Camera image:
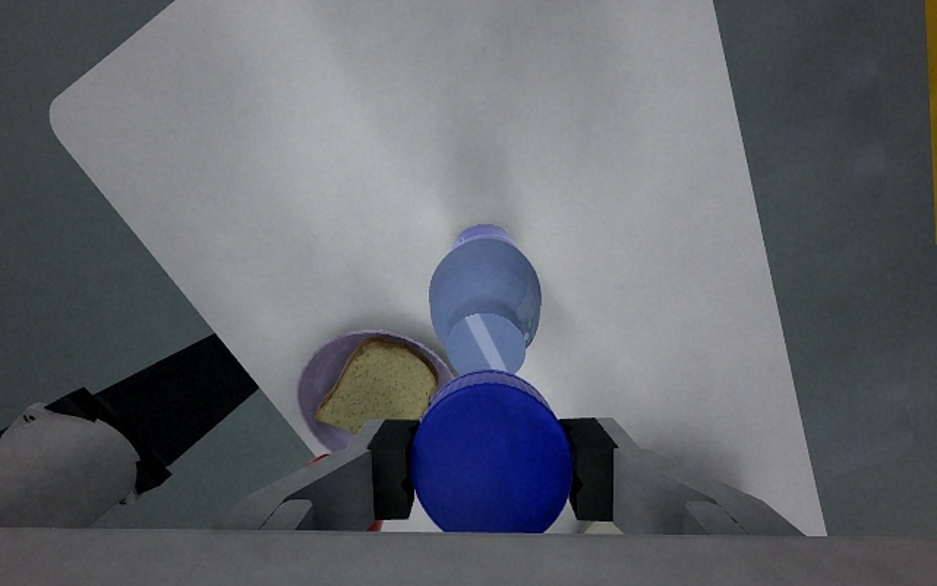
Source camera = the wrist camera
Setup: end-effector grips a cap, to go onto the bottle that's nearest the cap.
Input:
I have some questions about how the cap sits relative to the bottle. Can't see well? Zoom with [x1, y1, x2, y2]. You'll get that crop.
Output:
[360, 280, 630, 550]
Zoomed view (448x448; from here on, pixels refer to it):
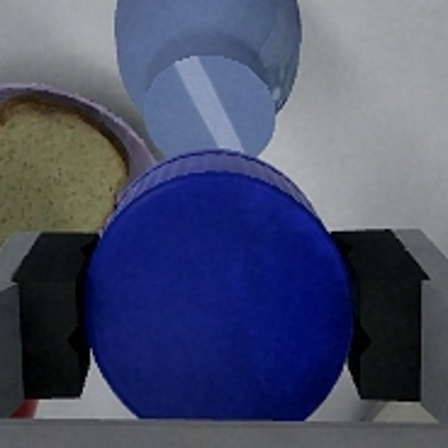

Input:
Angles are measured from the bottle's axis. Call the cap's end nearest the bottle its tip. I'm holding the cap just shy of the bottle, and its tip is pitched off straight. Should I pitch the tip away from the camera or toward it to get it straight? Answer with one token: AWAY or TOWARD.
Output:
TOWARD

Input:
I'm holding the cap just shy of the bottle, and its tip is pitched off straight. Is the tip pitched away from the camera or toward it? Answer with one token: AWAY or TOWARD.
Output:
AWAY

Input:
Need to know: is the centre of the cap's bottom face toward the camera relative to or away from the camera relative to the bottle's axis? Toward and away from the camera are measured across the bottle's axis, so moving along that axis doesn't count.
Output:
Away
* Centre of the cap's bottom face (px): (214, 261)
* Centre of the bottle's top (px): (209, 116)
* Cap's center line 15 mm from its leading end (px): (215, 300)
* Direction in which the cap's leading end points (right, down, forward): [0.05, 0.08, 1.00]
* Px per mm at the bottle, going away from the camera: 3.4
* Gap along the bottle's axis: 43 mm
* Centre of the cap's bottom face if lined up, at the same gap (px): (214, 234)
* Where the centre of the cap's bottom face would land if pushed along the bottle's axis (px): (209, 136)
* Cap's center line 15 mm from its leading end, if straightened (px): (216, 336)
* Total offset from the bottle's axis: 6 mm
